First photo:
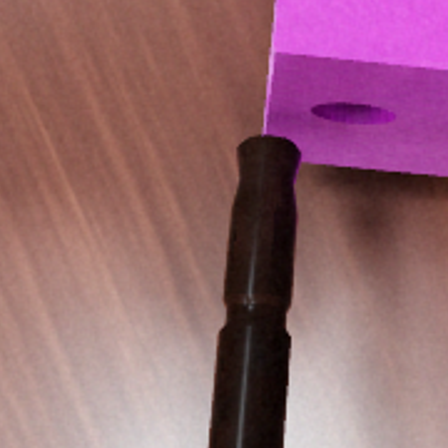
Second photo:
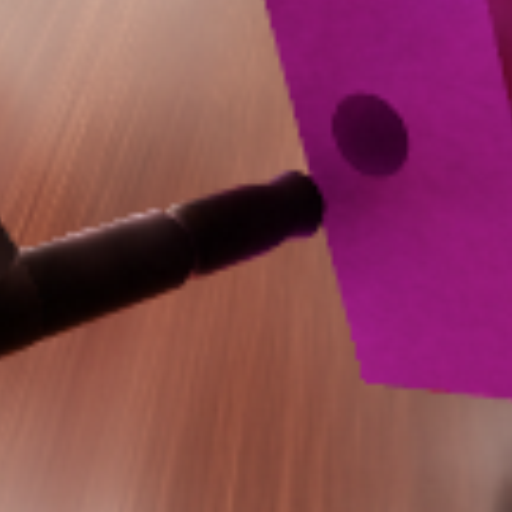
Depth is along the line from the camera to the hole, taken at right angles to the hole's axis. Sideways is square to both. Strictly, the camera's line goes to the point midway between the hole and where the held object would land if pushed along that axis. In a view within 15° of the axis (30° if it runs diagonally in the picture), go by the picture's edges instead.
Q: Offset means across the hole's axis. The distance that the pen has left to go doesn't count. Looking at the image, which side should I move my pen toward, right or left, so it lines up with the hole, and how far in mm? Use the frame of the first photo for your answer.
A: Right, 9.7 mm
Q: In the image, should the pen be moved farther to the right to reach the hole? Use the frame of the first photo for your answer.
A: Yes
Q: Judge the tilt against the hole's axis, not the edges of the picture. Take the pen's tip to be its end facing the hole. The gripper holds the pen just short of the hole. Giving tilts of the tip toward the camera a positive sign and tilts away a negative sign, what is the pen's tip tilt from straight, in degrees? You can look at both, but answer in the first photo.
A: -11°
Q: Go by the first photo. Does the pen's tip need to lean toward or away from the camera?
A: It needs to lean toward the camera.
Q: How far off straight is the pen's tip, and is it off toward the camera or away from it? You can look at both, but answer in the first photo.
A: 11°, away from the camera
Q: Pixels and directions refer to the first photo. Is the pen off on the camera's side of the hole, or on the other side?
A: the other side
